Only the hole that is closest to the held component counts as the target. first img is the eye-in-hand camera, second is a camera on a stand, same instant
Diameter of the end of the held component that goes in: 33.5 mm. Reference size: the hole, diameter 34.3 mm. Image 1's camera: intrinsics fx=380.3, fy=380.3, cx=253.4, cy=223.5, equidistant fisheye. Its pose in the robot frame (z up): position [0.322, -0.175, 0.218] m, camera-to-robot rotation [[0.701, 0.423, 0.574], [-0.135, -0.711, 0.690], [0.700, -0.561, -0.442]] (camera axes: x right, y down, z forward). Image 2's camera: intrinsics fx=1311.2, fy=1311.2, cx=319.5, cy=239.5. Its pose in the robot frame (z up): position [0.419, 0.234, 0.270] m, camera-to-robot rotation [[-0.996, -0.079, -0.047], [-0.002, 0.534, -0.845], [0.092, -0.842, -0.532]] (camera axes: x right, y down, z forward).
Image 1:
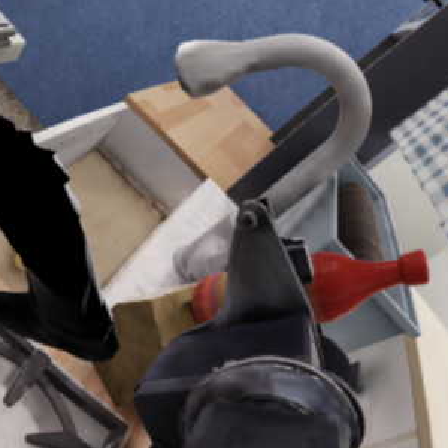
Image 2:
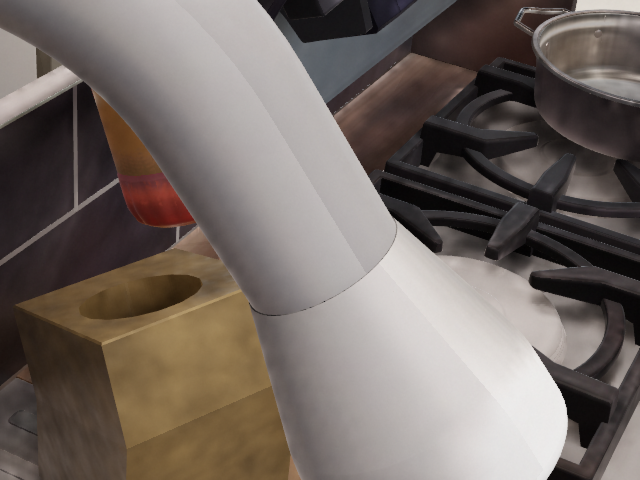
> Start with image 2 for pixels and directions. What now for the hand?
Swing the held component's back end 4° right and 3° away from the camera, pivoting on its leading end. Move the held component 19.2 mm left and 7.1 mm away from the camera. Then guide it straight in.
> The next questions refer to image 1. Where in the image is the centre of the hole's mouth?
(194, 328)
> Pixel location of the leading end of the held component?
(204, 307)
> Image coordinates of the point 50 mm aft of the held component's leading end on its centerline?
(293, 292)
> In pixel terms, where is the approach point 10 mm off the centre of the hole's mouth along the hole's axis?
(207, 327)
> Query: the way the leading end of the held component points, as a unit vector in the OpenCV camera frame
[-0.90, 0.22, 0.36]
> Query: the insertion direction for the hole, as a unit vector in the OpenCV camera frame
[-0.87, 0.21, 0.44]
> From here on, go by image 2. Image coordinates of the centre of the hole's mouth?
(140, 296)
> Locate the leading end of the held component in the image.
(194, 210)
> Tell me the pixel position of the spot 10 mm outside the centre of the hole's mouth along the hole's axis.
(132, 261)
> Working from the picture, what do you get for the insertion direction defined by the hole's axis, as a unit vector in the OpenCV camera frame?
[0.18, 0.95, 0.27]
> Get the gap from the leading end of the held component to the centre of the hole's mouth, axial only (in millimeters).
22.1 mm
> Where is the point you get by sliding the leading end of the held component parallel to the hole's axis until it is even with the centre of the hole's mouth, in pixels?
(211, 287)
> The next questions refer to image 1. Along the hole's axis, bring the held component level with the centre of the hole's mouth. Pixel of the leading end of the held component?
(173, 310)
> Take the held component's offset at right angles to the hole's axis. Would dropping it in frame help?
Yes
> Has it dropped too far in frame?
No
